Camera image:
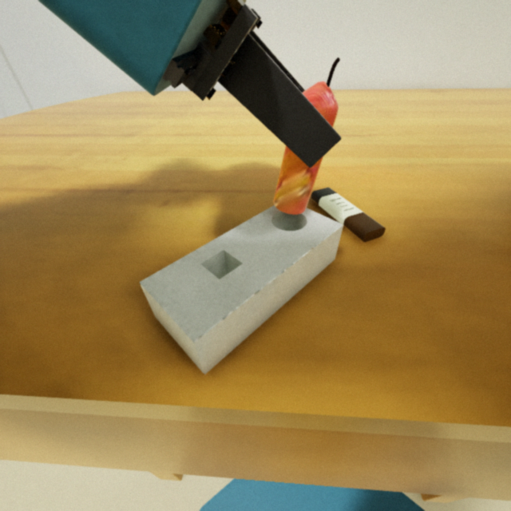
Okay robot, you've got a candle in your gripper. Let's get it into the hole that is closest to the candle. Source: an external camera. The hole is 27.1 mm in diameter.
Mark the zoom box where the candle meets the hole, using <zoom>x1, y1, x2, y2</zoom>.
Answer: <zoom>180, 10, 410, 240</zoom>
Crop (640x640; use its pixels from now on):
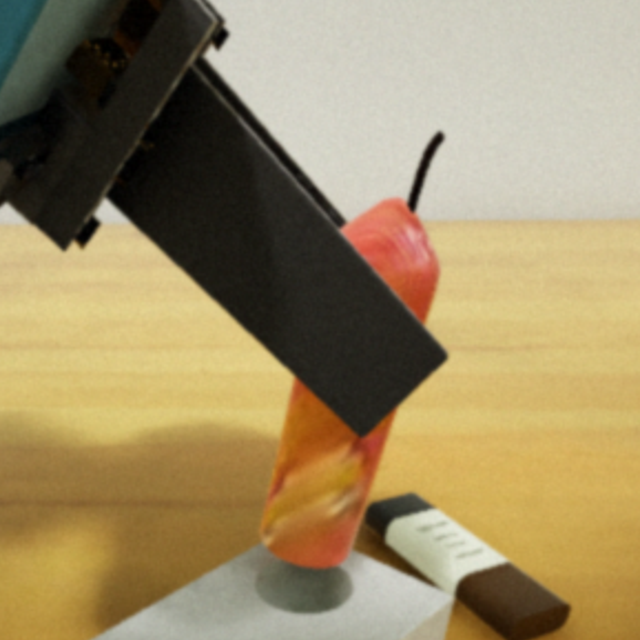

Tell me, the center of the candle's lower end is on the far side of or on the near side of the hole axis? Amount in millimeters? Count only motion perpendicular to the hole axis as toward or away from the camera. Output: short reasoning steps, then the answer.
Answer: Bottom at (304, 541), hole at (303, 584)
Gap along the axis ≈ 6.1 mm
Pushed straight in, it lands at (303, 560)
Its miss has a component of 23.7 px to the far side
Scale that way ≈ 2.0 px/mm
Offset = 23.7 / 2.0 = 11.8 mm
So: 11.8 mm to the far side

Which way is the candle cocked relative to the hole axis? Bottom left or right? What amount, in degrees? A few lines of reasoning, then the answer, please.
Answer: Bottom at (304, 541)
50 mm back along its center line: (356, 358)
If it were straight, that would be at (319, 355)
The difference has a component of 37.0 px right
At about 4.32 px/mm, that's 37.0 / 4.32 = 8.6 mm
Its back end leans asin(8.6 / 50) = 10° that way, so its bottom points left
So: 10° left

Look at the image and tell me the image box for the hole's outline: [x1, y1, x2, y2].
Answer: [254, 557, 353, 613]

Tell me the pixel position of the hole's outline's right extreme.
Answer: (354, 587)

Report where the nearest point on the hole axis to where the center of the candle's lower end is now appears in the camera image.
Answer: (305, 565)
